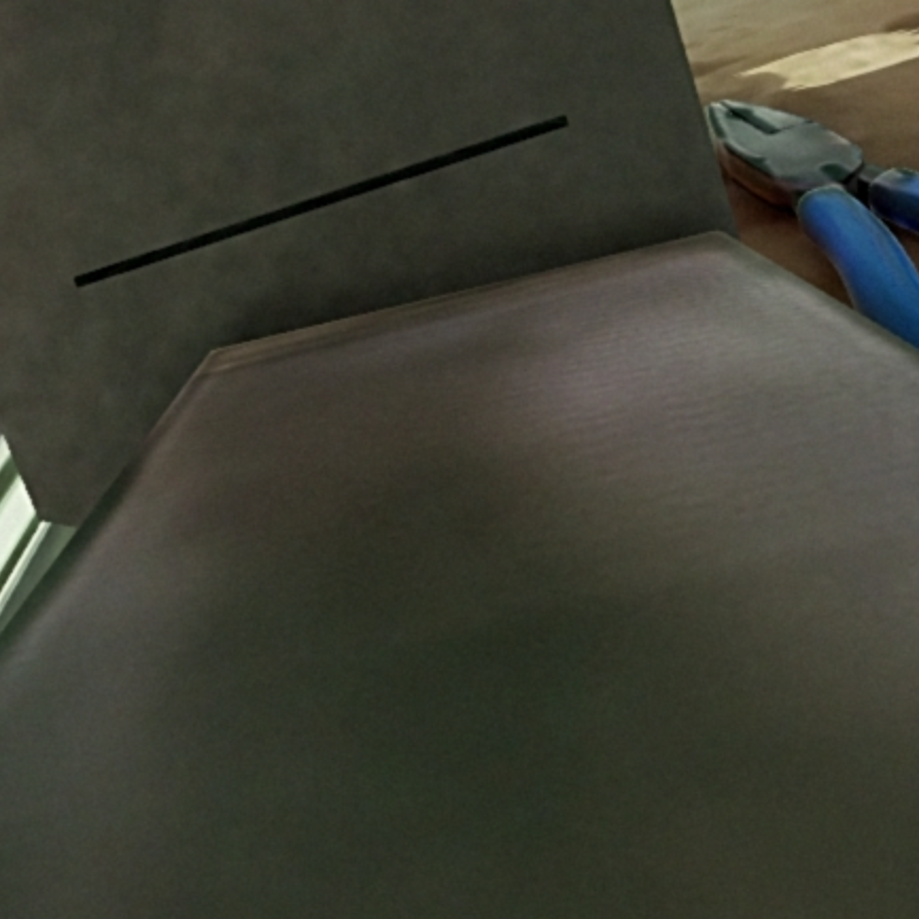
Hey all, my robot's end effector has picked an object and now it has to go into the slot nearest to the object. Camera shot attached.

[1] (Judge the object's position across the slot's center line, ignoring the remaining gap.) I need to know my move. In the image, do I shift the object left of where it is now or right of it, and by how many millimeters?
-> Left of it, 23.3 mm
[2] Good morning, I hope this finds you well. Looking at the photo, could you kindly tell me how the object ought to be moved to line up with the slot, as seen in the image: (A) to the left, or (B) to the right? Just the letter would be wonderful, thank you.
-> A
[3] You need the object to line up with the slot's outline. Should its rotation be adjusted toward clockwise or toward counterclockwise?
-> It should be adjusted toward counterclockwise.
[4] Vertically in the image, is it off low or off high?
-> Low
